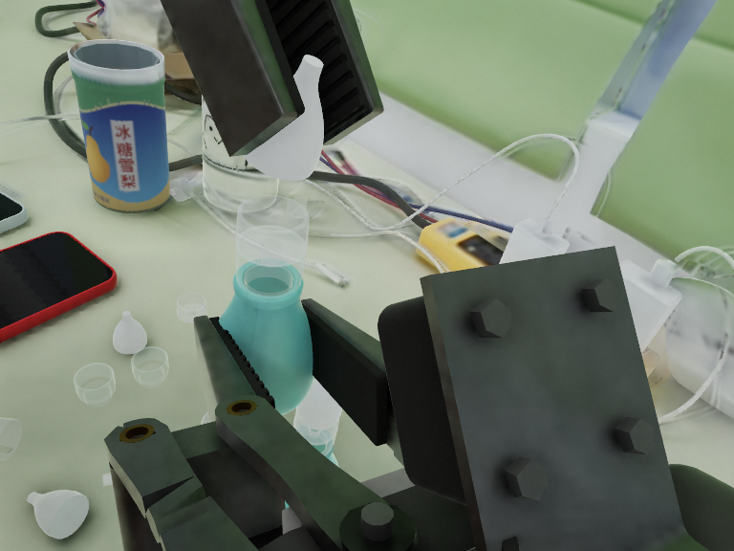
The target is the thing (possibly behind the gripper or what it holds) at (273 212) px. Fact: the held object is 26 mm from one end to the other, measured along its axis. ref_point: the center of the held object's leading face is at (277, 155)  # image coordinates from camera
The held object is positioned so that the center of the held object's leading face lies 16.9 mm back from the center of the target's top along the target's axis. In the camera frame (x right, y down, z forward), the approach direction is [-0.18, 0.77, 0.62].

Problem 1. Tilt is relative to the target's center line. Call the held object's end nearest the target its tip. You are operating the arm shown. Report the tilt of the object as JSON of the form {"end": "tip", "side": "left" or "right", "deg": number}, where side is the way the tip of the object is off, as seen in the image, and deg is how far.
{"end": "tip", "side": "left", "deg": 13}
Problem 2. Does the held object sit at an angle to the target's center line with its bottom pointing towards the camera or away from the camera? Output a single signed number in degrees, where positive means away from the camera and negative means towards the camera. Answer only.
8
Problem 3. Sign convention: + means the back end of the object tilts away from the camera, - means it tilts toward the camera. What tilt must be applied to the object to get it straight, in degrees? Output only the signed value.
+8
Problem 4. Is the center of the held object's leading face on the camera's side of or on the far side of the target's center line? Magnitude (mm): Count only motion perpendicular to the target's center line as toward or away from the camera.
0 mm
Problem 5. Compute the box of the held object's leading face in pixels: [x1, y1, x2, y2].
[238, 130, 314, 181]
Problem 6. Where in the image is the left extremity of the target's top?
(237, 208)
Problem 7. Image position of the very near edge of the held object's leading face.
(274, 178)
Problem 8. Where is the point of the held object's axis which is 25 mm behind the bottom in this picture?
(311, 65)
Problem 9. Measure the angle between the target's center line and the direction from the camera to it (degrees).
57°
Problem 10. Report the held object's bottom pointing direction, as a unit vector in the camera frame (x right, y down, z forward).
[-0.41, 0.64, 0.65]
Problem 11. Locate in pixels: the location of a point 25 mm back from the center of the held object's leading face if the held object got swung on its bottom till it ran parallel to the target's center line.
(286, 52)
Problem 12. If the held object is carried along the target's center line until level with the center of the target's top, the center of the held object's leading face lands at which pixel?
(272, 211)
